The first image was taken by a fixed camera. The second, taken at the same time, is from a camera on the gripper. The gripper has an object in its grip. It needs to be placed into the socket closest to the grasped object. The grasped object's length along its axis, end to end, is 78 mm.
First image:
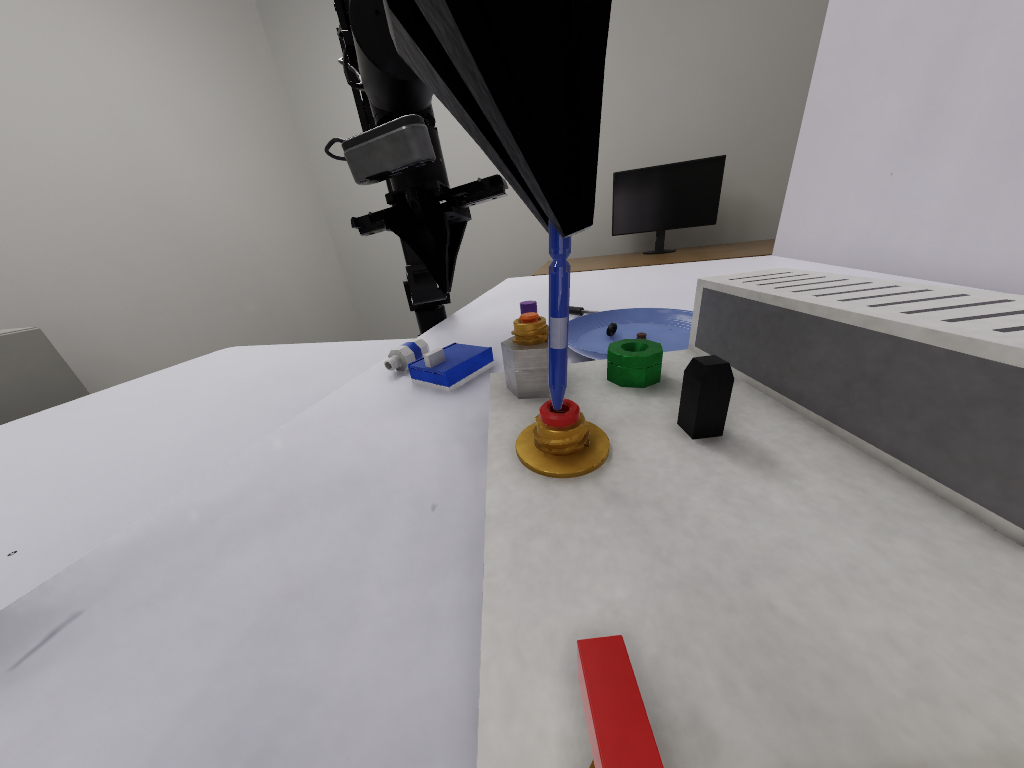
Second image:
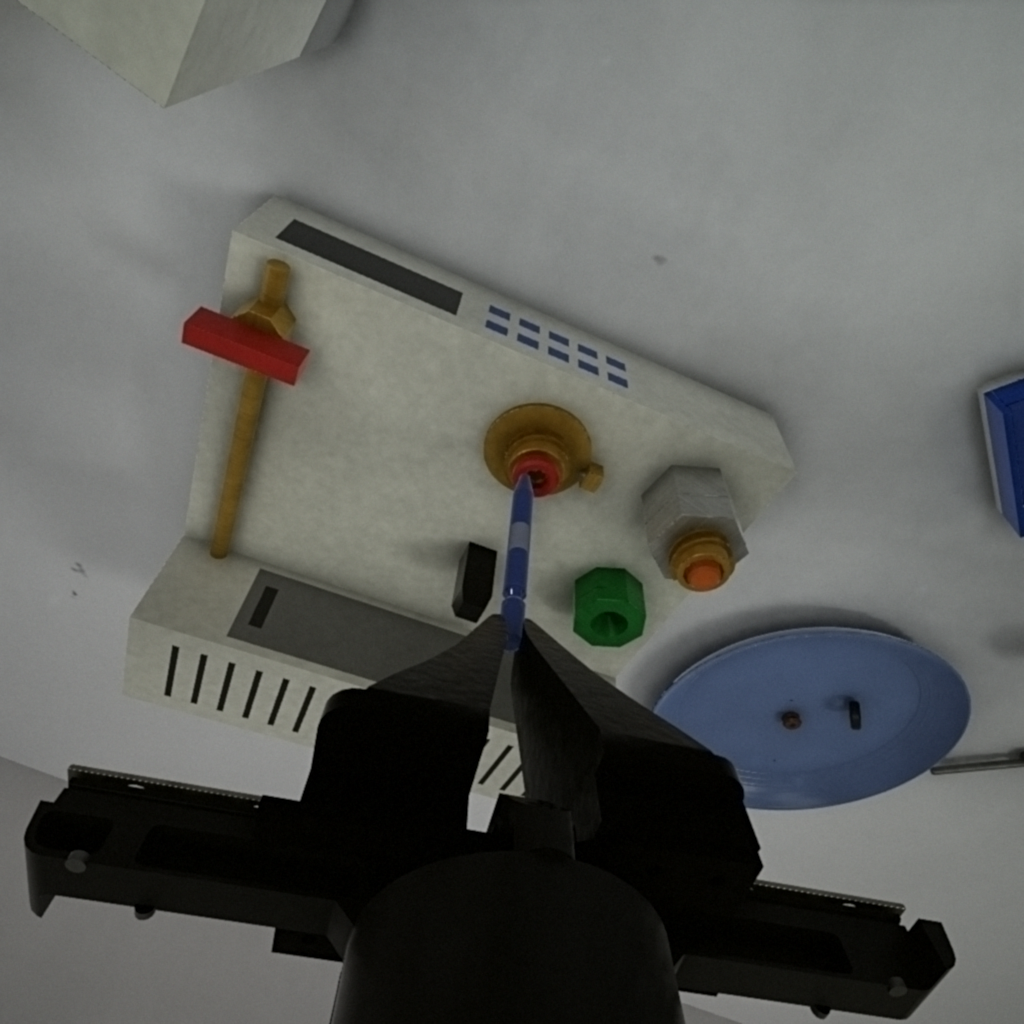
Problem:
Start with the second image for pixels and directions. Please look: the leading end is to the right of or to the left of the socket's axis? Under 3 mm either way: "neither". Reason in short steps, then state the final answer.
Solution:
Leading end at x=524, y=476, socket at x=535, y=481
Gap along the axis ≈ 2.2 mm
Pushed straight in, it lands at x=525, y=473
Its miss has a component of 10.9 px to the left
Scale that way ≈ 2.62 px/mm
Offset = 10.9 / 2.62 = 4.2 mm
Answer: Left

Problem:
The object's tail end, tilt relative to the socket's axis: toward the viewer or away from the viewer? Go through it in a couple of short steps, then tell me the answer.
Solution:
Leading end at x=524, y=476
50 mm back along its center line: x=516, y=576
If it were straight, that would be at x=517, y=568
The difference has a component of 7.8 px away from the viewer
At about 2.22 px/mm, that's 7.8 / 2.22 = 3.5 mm
Its tail end leans asin(3.5 / 50) = 4° that way, so its leading end points toward the viewer
Answer: Away

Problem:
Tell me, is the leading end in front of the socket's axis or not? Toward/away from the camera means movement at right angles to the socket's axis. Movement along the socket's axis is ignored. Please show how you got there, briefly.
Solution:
The second image: leading end at x=524, y=476, socket at x=535, y=481
The first image: leading end at x=557, y=408, socket at x=559, y=406
Let g be the gap along the axis, d the offset away from the second image's camera, and s the offset to the right in the second image
s ≈ -4.2 mm
In the second image it looks -1.4 mm out along the axis: 0.6 g + 0.8 d + 0.01 s = -1.4
In the first image it looks -0.7 mm out along the axis: 0.86 g + 0.25 d + 0.44 s = -0.7
Solving: g = 2.3 mm, d = -3.5 mm
Answer: Yes
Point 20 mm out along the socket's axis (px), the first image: x=556, y=365
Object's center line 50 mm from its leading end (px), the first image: x=559, y=288
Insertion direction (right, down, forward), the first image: [0.11, 0.90, 0.43]
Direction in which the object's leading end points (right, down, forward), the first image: [0.04, 0.91, 0.41]
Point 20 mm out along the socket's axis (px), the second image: x=533, y=514
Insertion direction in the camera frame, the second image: [0.06, -0.63, 0.77]
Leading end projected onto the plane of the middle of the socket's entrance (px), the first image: x=557, y=413

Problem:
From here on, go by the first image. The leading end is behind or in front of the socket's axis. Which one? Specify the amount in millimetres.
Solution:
In front, 5.3 mm

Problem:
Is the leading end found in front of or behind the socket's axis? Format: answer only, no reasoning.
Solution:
In front

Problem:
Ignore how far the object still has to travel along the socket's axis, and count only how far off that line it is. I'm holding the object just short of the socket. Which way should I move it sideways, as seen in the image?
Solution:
Right.

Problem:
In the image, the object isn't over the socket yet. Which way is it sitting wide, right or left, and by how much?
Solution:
Left, 0.9 mm
